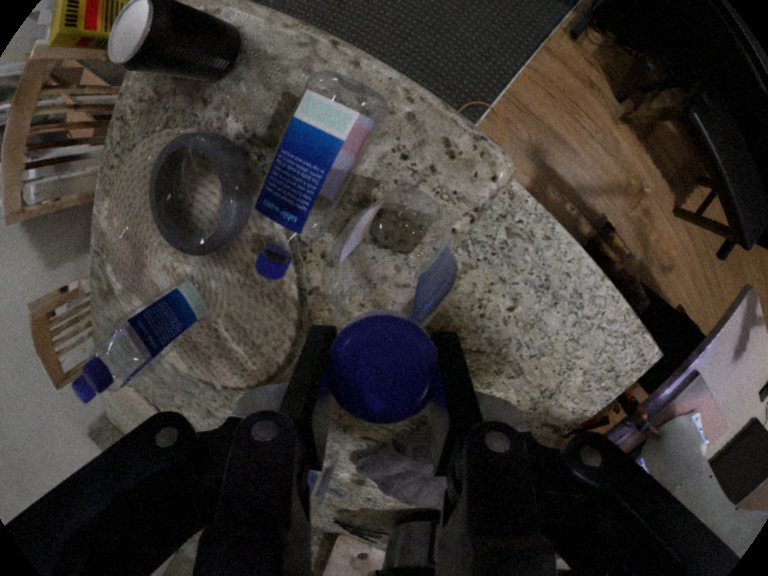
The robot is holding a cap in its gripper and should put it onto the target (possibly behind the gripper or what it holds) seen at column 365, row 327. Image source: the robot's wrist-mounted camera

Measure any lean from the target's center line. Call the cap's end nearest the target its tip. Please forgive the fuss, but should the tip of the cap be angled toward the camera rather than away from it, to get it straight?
Yes
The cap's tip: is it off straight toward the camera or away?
Away, by 26°.
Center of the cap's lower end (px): (383, 357)
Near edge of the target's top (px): (375, 297)
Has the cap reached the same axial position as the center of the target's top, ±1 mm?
No
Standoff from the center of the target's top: 15.4 mm
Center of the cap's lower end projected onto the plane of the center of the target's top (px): (391, 332)
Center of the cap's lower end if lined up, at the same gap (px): (354, 352)
